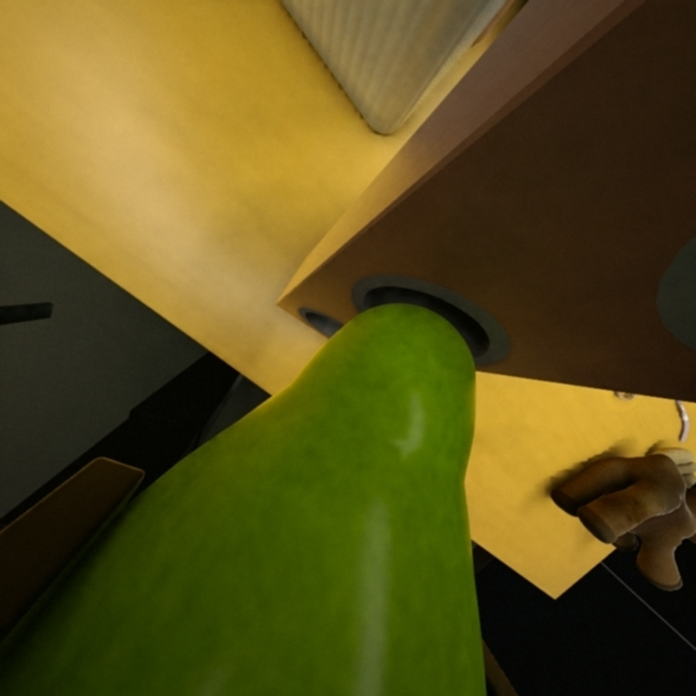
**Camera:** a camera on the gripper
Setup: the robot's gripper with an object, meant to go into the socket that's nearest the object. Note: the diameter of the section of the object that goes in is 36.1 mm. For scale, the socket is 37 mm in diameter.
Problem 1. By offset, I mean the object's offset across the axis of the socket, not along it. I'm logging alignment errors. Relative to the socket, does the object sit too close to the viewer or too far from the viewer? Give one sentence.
It sits too close to the viewer.
